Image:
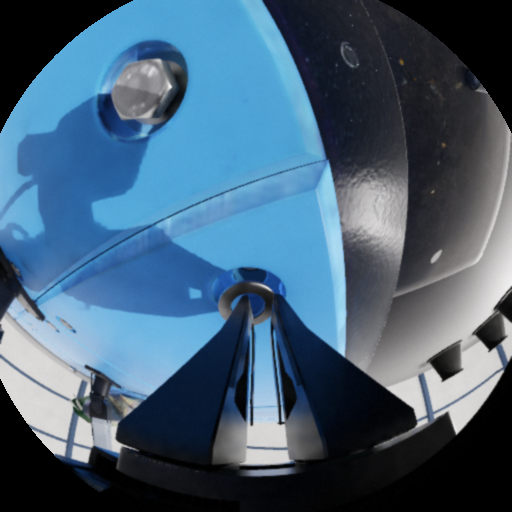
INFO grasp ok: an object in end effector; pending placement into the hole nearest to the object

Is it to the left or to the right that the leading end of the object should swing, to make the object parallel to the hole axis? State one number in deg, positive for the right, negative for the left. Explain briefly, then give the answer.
Leading end at [247, 303]
10 mm back along its center line: [249, 317]
If it were straight, that would be at [246, 320]
The difference has a component of 3.1 px to the right
At about 2.08 px/mm, that's 3.1 / 2.08 = 1.5 mm
Its rear end leans asin(1.5 / 10) = 9° that way, so its leading end points to the left
Answer: 9
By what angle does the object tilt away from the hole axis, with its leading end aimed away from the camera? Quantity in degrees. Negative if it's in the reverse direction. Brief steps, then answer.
If it were straight, the object would be seen about 53° from end-on
It's seen about 40° from end-on
Its rear end leans 53 - 40 = 13° nearer to the camera, so its leading end points further from the camera
Answer: 13
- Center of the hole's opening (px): [248, 294]
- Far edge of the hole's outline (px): [247, 315]
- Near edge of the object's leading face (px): [247, 279]
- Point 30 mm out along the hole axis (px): [245, 345]
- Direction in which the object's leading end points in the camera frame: [-0.15, -0.43, 0.89]
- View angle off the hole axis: 50°
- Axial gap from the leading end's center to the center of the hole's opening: 6.5 mm
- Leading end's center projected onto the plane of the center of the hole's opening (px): [247, 294]
